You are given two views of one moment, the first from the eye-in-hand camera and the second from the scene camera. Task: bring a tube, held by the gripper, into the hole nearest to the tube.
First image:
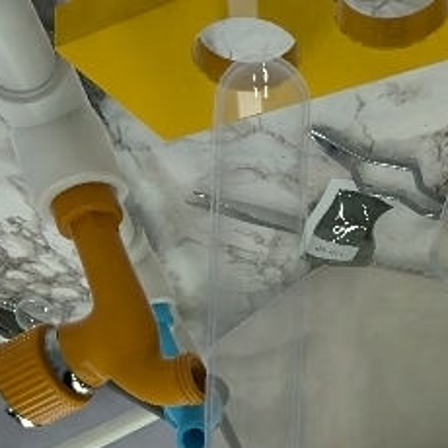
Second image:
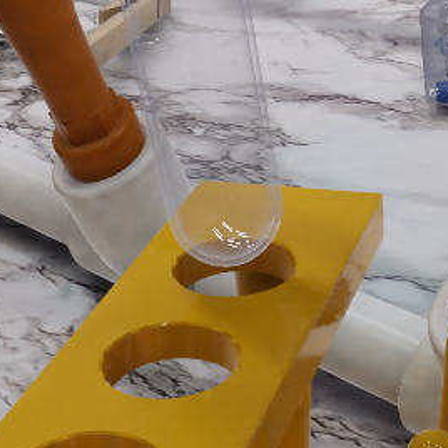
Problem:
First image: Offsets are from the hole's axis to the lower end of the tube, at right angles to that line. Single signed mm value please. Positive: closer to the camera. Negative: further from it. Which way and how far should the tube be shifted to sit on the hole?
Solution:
-5
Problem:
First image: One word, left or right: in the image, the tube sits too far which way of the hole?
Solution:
right
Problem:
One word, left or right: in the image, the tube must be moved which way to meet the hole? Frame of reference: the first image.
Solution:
left
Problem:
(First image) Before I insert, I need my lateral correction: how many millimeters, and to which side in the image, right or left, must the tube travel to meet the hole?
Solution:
4 mm, left
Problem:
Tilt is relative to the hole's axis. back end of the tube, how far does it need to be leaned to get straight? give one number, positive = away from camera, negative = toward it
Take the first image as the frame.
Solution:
-13.2°
